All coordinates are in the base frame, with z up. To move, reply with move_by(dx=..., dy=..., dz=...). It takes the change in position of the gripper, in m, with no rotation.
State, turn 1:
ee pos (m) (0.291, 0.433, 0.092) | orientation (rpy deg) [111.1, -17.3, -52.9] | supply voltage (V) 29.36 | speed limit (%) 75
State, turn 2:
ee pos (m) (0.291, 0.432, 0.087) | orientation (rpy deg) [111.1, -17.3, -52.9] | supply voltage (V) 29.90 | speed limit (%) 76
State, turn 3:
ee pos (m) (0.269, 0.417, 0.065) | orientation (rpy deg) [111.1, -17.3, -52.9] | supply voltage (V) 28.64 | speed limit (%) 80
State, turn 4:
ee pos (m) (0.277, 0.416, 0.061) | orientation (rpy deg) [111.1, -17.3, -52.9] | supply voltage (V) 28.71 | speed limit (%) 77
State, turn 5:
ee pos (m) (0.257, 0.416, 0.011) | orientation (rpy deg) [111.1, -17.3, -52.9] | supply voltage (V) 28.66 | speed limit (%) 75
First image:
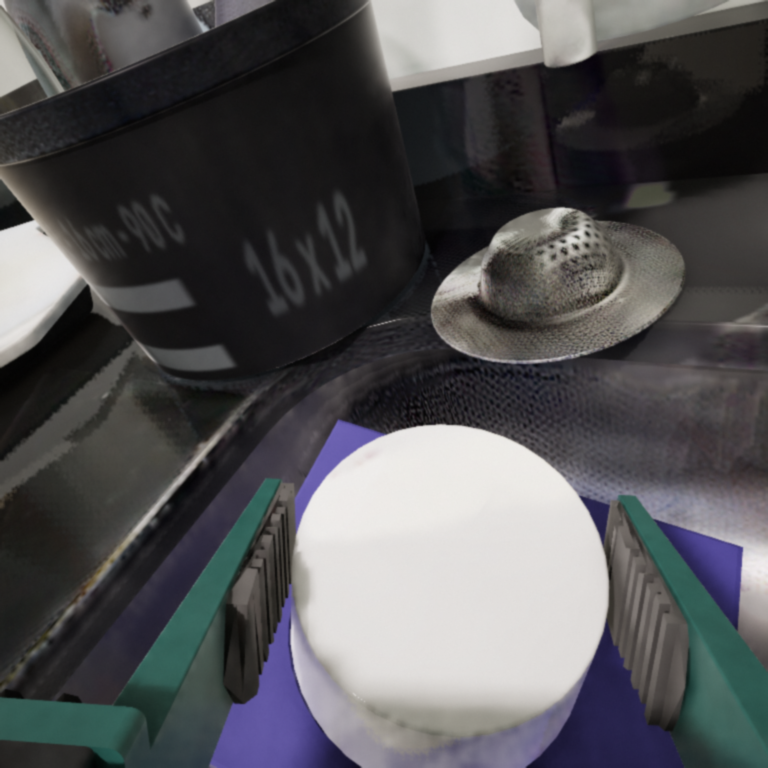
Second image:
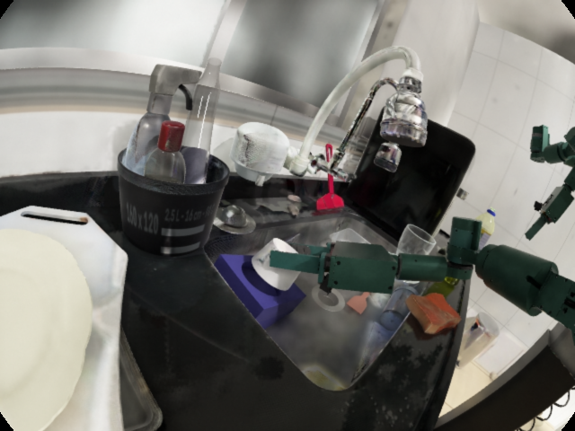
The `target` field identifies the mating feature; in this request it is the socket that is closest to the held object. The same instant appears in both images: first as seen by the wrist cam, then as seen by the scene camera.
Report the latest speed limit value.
75%

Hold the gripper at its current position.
move_by(dx=0.000, dy=0.000, dz=0.000)

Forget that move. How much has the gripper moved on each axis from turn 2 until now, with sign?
(-0.034, -0.016, -0.076)
